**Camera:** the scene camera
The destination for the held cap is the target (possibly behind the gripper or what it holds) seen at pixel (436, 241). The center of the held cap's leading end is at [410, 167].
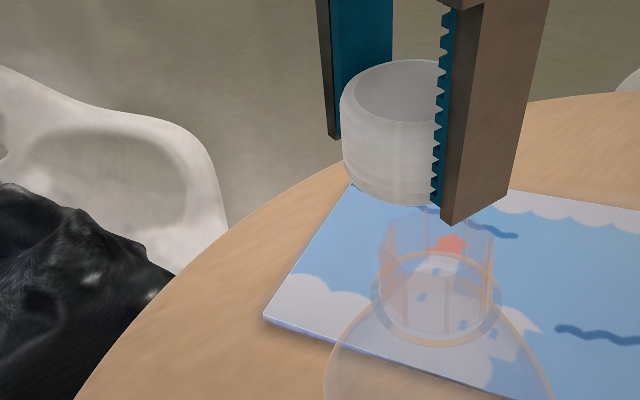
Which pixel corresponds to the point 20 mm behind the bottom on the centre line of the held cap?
[412, 96]
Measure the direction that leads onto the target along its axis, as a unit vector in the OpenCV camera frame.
[0.11, 0.81, 0.57]
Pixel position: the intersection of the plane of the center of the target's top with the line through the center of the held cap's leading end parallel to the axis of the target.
[412, 208]
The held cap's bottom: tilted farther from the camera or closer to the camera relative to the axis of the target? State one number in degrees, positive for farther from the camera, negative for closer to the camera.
5
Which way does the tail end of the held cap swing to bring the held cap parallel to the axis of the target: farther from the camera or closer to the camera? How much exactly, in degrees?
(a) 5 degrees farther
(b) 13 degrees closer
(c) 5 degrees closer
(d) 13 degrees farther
a
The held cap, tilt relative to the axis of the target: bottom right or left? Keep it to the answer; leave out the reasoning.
Left
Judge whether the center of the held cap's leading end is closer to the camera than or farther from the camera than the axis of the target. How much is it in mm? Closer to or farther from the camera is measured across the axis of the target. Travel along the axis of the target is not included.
Farther, 13.4 mm
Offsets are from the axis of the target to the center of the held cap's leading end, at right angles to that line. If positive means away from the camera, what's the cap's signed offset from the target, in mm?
+13.4 mm
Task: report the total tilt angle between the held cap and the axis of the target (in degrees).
6 degrees
